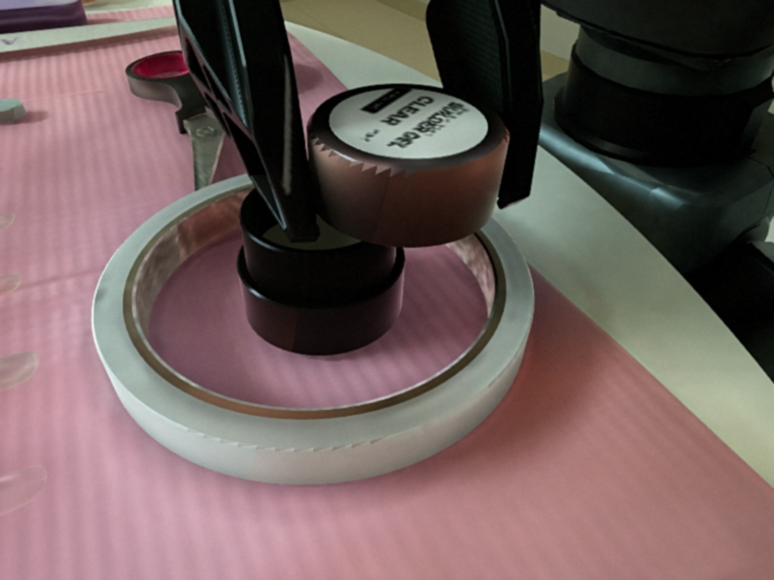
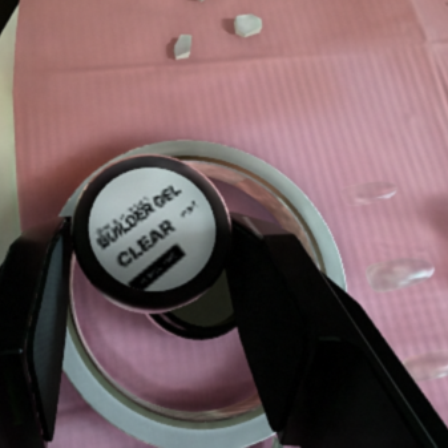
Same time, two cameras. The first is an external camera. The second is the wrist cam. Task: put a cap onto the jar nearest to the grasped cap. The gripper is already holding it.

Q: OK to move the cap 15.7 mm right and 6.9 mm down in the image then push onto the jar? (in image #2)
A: Yes. It's already straight, so go ahead.
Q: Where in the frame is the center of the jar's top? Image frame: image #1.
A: (319, 206)
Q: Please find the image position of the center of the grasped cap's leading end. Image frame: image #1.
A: (402, 193)
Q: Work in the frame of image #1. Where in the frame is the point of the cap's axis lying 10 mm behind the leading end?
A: (405, 148)
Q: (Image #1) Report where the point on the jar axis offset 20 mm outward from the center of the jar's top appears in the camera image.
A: (313, 114)
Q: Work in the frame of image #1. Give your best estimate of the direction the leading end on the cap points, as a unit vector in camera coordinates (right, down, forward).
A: [-0.03, 0.75, 0.66]
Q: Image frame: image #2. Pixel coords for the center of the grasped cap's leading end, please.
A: (148, 241)
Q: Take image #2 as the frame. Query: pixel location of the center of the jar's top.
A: (205, 270)
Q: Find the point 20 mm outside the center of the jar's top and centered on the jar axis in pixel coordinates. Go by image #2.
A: (224, 258)
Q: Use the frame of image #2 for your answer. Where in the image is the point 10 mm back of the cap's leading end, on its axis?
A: (151, 232)
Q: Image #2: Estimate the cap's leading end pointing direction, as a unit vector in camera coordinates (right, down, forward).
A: [-0.03, 0.29, 0.96]
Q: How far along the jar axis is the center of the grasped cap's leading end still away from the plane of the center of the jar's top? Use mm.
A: 4.4 mm
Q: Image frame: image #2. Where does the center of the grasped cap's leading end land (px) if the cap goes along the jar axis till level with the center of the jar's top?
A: (146, 244)
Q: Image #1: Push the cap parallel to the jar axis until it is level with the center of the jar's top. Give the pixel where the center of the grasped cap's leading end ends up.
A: (402, 212)
